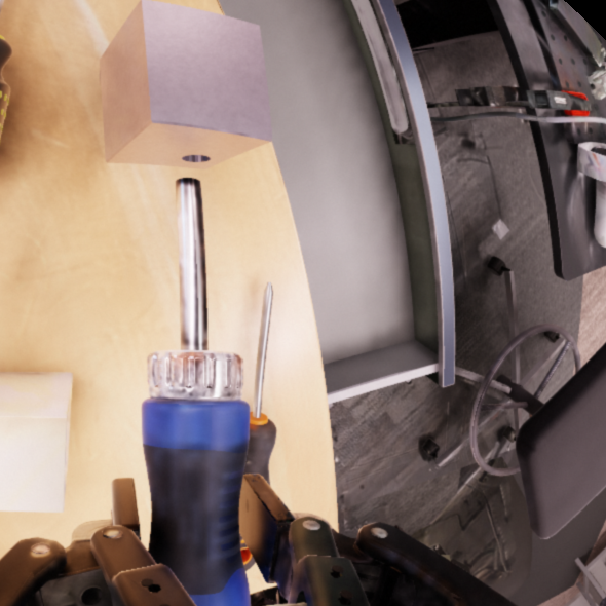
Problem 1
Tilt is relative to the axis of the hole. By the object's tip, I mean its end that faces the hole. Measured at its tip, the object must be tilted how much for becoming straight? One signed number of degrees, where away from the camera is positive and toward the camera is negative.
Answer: -11°
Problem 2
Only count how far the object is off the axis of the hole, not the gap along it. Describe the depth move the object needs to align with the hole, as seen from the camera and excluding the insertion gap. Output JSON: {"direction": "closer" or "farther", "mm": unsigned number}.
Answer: {"direction": "farther", "mm": 2.2}
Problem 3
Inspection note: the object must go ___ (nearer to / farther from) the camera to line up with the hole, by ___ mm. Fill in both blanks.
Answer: Farther from, 2.2 mm
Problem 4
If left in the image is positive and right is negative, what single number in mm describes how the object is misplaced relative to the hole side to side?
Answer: +3.0 mm
